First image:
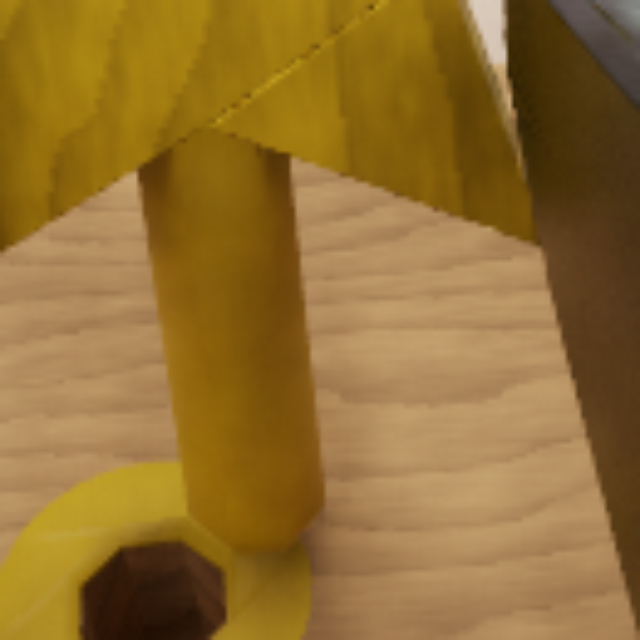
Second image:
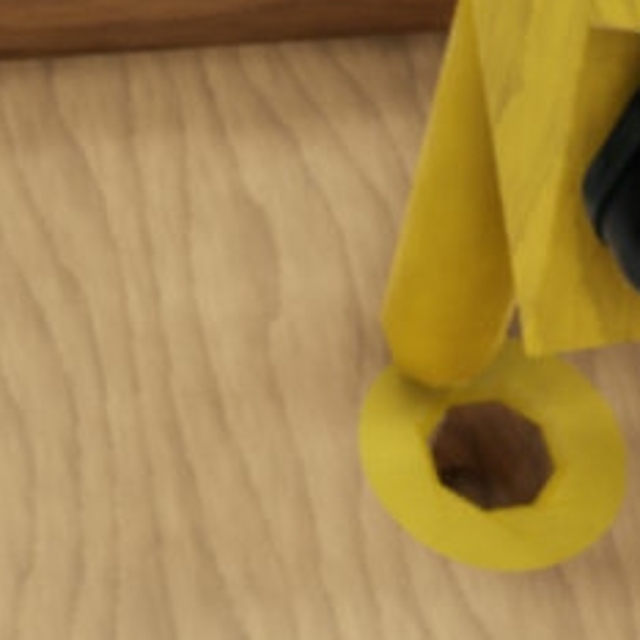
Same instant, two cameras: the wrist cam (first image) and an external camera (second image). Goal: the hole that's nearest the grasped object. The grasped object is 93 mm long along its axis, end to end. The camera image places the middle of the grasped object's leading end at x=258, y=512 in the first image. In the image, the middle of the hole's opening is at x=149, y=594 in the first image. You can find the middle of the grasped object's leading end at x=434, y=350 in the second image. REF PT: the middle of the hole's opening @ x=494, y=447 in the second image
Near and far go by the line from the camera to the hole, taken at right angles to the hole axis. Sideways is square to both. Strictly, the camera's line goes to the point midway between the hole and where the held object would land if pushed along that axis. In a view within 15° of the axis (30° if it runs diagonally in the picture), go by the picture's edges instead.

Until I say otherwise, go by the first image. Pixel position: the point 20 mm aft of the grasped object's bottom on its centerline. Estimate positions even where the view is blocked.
x=232, y=311
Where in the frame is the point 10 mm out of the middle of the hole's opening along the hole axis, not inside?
x=124, y=502
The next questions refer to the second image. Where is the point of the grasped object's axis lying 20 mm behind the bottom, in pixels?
x=481, y=194
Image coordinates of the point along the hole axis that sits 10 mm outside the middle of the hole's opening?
x=525, y=385
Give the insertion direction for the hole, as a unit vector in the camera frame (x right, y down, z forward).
[-0.17, 0.45, 0.88]
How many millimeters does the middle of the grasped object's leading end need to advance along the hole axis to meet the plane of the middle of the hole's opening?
3 mm
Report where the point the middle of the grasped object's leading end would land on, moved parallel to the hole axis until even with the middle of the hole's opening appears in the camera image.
x=427, y=369
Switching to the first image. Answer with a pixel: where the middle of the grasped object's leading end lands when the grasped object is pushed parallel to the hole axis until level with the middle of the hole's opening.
x=264, y=538
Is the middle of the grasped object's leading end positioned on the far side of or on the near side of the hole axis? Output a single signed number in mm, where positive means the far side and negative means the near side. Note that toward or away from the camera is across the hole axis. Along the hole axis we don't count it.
2
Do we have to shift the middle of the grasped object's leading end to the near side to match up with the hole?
Yes
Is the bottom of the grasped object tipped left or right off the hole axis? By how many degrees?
4° left
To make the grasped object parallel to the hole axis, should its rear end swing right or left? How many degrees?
4° left
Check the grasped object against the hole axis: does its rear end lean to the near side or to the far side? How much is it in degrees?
1° to the far side
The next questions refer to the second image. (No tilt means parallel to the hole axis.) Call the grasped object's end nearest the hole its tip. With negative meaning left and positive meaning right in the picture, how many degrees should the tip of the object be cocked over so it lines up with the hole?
-3°
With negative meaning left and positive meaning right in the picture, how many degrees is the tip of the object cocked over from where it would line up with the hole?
3°
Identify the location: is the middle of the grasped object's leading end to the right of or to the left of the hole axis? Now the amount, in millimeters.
8 mm left
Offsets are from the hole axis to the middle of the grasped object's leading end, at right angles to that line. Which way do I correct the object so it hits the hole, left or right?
right
